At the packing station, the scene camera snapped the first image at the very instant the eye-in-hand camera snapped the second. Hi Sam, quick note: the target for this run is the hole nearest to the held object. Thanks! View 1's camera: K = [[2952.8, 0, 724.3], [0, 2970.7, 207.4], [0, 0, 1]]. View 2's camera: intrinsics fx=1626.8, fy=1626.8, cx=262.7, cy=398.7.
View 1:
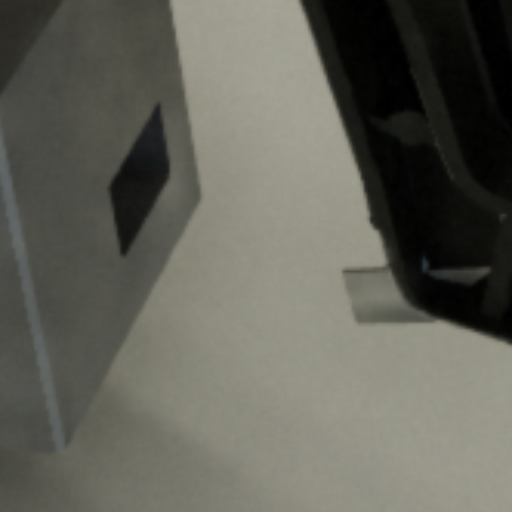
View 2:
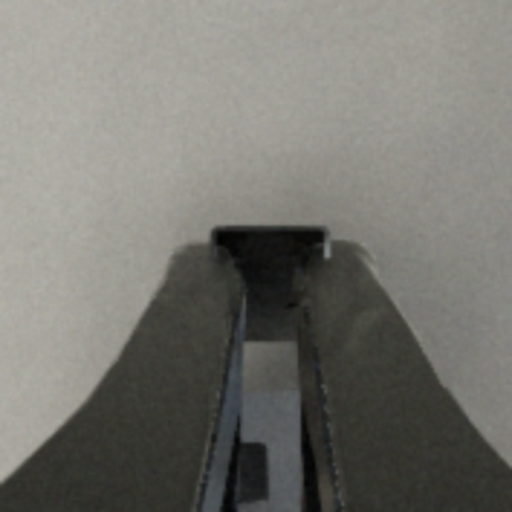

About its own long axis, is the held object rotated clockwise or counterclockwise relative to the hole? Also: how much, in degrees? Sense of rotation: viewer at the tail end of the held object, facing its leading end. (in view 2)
Clockwise, 2°
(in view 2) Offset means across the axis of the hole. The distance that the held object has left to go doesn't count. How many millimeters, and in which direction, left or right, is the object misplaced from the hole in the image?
7 mm, right
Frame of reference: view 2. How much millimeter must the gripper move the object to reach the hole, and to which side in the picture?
7 mm to the left
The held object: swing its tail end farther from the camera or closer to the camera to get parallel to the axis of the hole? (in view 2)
Farther
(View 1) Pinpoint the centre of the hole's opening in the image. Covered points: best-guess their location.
(140, 180)
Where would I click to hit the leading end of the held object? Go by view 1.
(368, 262)
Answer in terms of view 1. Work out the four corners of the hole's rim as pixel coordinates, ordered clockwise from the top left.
(159, 100), (171, 173), (122, 261), (108, 187)
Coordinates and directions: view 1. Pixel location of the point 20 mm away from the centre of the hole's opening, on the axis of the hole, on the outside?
(398, 201)
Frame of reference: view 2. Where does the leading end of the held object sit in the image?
(274, 362)
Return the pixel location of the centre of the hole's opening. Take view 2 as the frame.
(211, 473)
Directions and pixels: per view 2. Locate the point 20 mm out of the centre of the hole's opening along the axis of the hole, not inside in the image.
(197, 366)
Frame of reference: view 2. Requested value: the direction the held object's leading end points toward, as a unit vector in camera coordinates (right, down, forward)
[0.02, 0.38, 0.92]
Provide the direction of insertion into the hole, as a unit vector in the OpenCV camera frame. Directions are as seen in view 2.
[0.04, 0.51, 0.86]
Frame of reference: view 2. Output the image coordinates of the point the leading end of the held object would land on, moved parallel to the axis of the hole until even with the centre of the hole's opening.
(280, 466)
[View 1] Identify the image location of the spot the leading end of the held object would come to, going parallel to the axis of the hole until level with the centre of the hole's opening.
(110, 240)
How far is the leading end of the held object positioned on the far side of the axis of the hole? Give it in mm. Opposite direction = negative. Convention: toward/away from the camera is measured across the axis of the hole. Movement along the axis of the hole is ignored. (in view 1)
-5
